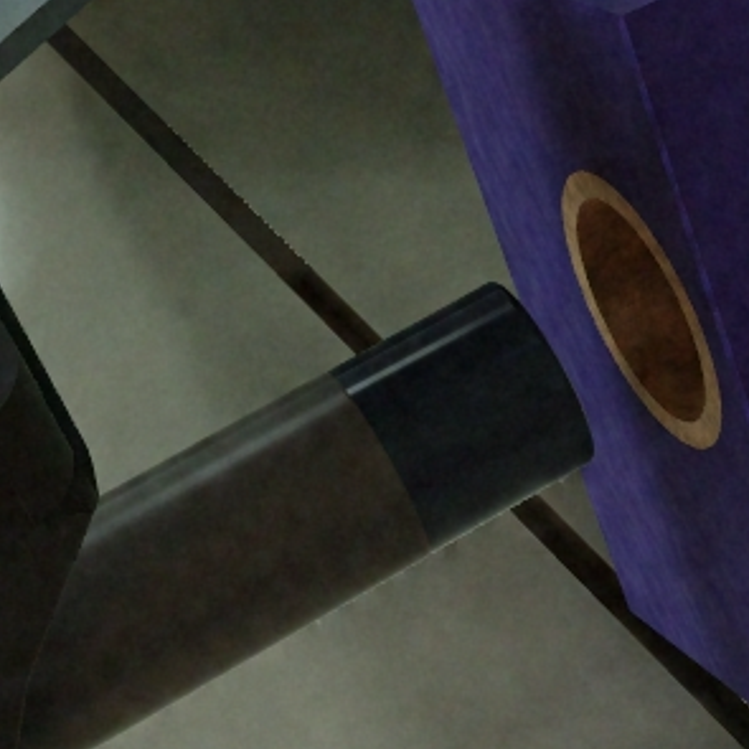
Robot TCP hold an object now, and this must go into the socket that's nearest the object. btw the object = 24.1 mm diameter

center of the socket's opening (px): (639, 311)
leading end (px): (541, 370)
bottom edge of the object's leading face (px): (592, 461)
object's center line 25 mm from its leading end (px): (353, 476)
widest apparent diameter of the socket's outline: 247 px
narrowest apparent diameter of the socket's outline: 76 px
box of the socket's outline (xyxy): [576, 198, 705, 422]
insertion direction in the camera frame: [0.85, -0.42, 0.31]
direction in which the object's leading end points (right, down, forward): [0.85, -0.47, 0.24]
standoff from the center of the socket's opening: 12.6 mm
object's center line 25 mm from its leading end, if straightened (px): (350, 465)
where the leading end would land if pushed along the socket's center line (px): (634, 325)

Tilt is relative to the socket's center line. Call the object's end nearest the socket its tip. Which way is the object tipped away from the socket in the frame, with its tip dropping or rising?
rising

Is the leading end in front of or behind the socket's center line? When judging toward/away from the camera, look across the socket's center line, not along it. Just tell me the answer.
behind

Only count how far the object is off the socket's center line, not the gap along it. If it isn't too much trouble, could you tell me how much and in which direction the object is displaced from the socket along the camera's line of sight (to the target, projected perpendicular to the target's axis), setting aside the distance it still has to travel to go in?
4.2 mm away from the camera

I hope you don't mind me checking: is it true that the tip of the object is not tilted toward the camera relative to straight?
No

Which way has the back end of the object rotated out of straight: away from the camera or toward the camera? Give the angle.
Away from the camera, 4°
